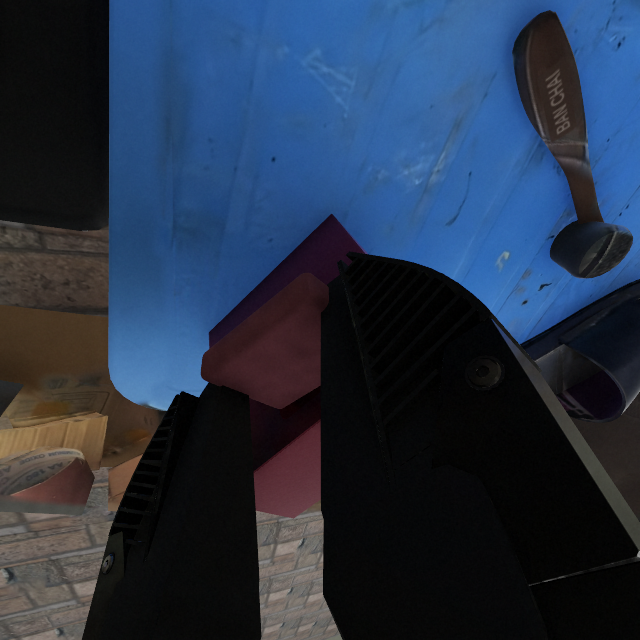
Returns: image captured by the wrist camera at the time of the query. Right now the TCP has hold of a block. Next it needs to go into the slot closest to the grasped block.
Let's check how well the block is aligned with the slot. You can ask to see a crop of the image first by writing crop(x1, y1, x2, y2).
crop(230, 260, 500, 530)
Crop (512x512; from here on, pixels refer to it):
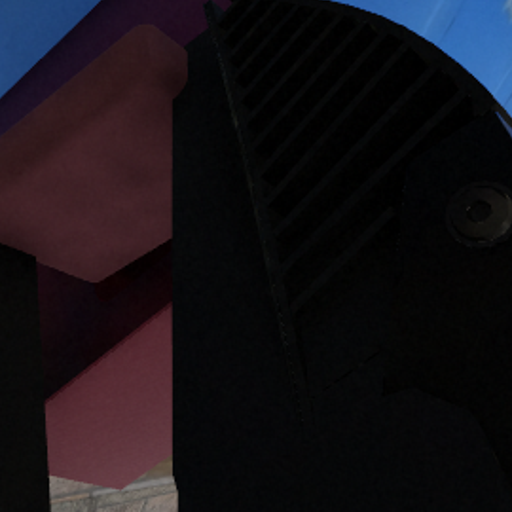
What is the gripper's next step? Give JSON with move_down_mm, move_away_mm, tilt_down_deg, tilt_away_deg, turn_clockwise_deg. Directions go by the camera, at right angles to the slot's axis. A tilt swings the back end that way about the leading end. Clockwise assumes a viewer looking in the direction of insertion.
{"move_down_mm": -2.0, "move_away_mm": 7.9, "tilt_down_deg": -3, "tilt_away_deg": -1, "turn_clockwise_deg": -12}
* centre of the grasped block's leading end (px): (184, 209)
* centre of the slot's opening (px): (186, 199)
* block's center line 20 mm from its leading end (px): (111, 169)
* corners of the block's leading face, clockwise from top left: (93, 242), (282, 121), (297, 168), (96, 288)
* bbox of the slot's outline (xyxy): [85, 88, 308, 308]
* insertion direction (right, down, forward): [0.63, 0.49, 0.61]
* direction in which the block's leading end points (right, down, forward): [0.66, 0.44, 0.61]
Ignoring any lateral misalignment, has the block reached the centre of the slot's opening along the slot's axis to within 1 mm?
no
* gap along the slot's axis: 0.006 m
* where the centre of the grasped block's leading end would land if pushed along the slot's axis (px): (203, 221)
